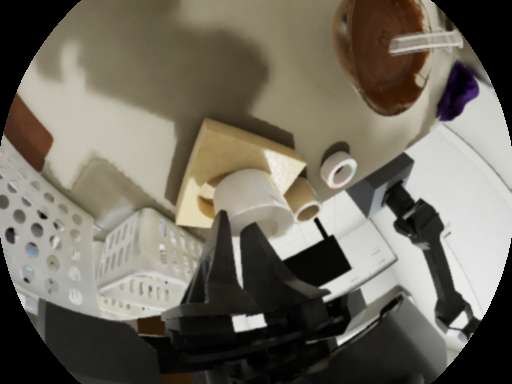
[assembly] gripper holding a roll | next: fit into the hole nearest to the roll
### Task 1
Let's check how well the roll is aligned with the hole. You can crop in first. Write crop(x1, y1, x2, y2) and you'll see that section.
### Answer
crop(160, 120, 340, 300)
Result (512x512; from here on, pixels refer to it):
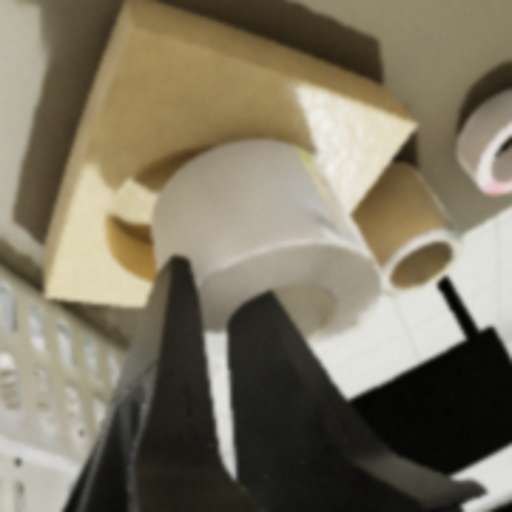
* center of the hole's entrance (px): (202, 225)
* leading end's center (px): (244, 217)
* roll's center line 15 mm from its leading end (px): (255, 250)
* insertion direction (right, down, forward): [-0.29, -0.68, 0.67]
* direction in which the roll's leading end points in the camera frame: [-0.27, -0.65, 0.71]
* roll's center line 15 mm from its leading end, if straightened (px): (256, 252)
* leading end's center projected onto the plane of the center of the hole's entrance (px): (241, 210)

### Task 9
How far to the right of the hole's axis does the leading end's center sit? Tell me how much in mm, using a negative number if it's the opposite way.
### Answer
+13.7

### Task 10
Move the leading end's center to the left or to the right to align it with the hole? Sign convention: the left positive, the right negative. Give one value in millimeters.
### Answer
+13.7

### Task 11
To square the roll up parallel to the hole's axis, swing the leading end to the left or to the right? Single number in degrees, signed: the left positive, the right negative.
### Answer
+1

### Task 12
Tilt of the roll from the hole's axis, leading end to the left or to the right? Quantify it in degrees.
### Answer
1 degree right

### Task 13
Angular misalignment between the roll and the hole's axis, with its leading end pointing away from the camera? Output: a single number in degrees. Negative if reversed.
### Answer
+3

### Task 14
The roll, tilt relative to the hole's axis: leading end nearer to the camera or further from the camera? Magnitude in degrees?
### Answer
3 degrees further
